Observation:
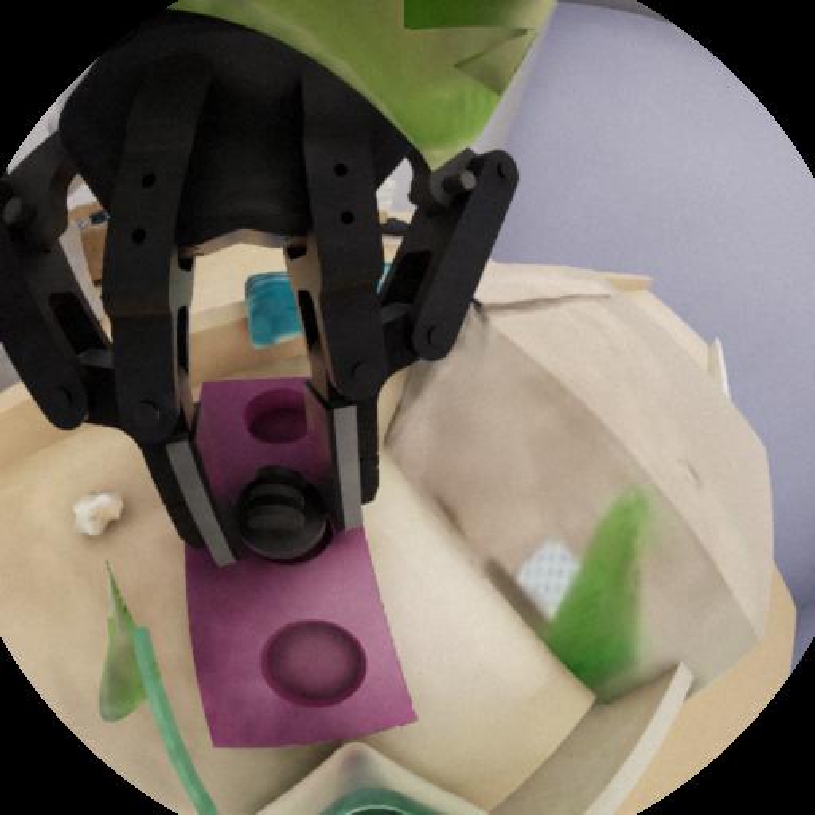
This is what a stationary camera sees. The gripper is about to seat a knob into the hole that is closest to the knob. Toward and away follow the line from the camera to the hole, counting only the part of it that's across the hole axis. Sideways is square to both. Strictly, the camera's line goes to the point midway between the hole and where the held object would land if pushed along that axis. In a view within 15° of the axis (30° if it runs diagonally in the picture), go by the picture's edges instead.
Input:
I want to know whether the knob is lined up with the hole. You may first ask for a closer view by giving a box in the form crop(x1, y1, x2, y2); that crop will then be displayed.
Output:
crop(170, 410, 350, 590)
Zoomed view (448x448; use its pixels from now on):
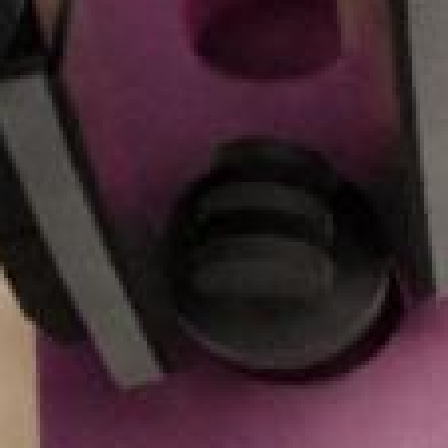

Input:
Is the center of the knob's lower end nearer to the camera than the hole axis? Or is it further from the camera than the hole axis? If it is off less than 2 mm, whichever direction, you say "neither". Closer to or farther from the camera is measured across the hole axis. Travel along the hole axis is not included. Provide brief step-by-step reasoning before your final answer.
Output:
Bottom at (276, 274), hole at (293, 281)
Gap along the axis ≈ 1.3 mm
Pushed straight in, it lands at (277, 277)
Its miss has a component of 7.0 px further from the camera
Scale that way ≈ 7.32 px/mm
Offset = 7.0 / 7.32 = 1.0 mm
Answer: neither

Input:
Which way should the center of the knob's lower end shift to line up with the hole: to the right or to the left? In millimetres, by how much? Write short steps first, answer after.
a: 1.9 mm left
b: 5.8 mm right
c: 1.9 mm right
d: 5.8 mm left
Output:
Bottom at (276, 274), hole at (293, 281)
Gap along the axis ≈ 1.3 mm
Pushed straight in, it lands at (277, 277)
Its miss has a component of 14.4 px to the left
Scale that way ≈ 7.62 px/mm
Offset = 14.4 / 7.62 = 1.9 mm
Answer: c

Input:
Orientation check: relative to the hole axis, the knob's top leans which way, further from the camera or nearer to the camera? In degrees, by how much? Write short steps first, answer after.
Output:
If it were straight, the knob would be seen about 21° from end-on
It's seen about 24° from end-on
Its top leans 24 - 21 = 3° further from the camera, so its bottom points nearer to the camera
Answer: further, 3 deg
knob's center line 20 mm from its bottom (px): (258, 198)
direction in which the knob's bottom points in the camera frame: [-0.23, 0.69, 0.69]
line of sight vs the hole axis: 20 deg
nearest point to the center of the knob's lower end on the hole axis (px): (292, 278)
